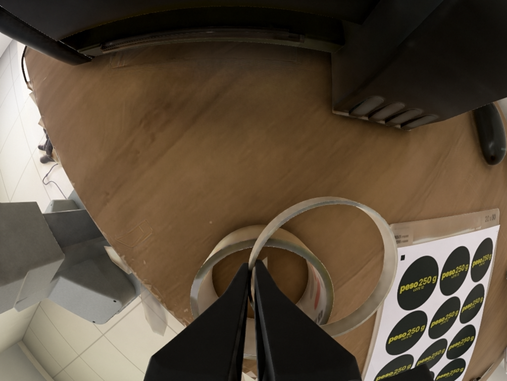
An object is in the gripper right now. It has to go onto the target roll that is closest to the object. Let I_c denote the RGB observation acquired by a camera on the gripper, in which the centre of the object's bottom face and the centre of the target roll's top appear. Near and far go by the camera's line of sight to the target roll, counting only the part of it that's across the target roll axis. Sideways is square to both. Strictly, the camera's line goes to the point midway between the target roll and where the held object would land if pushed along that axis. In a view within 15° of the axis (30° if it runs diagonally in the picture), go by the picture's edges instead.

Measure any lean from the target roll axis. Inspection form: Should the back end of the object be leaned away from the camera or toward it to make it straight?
The back end should be leaned 5° toward the camera.
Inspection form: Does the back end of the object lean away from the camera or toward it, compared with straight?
The back end leans 5° away from the camera.
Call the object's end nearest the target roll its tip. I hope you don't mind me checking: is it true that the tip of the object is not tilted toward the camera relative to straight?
No
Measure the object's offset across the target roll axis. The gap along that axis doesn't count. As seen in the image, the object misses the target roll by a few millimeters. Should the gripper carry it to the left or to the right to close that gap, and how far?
To the left, 40.6 mm
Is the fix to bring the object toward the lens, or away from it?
Away from the lens, 11.3 mm.
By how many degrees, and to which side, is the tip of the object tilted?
3° to the right
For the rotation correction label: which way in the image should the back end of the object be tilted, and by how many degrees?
Right, 3°
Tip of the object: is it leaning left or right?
Right.
